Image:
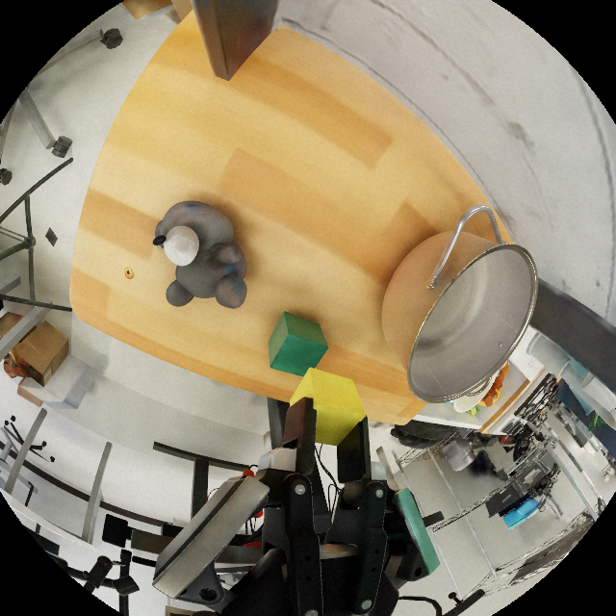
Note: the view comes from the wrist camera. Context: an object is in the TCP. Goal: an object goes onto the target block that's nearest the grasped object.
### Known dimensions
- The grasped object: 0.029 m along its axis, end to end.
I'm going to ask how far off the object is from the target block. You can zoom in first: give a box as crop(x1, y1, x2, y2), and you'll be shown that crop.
crop(240, 280, 410, 450)
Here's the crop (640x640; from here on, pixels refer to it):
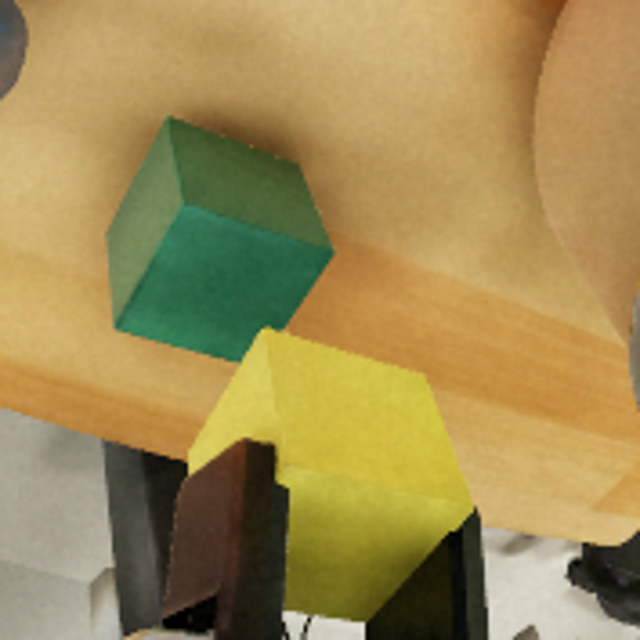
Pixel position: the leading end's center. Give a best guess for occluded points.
[304, 415]
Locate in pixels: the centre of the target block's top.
[223, 293]
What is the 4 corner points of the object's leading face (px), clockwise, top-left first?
[262, 324], [426, 373], [340, 491], [186, 453]
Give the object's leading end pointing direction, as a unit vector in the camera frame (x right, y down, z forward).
[-0.10, -0.40, 0.91]
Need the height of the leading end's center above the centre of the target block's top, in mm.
22.9
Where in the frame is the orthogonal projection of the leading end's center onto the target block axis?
[246, 389]
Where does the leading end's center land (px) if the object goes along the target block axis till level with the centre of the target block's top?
[277, 321]
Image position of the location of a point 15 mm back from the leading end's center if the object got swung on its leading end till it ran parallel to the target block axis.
[326, 487]
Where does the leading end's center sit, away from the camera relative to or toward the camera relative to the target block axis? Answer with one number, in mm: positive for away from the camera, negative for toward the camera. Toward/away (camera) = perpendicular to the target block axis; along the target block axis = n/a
+9.7
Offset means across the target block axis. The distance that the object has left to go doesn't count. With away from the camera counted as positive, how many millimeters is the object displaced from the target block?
9.7 mm
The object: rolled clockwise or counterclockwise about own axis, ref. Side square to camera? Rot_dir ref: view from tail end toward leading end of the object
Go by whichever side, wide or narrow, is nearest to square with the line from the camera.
clockwise
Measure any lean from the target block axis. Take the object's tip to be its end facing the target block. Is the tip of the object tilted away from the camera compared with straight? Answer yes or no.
yes
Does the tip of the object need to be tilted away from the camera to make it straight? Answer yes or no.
no
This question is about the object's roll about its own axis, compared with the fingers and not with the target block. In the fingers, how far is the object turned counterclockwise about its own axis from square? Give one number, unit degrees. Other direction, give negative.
+2
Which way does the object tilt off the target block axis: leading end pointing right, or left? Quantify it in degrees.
3° right
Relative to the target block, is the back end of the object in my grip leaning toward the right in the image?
No
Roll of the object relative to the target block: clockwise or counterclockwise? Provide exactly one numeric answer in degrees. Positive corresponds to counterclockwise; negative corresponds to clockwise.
+2
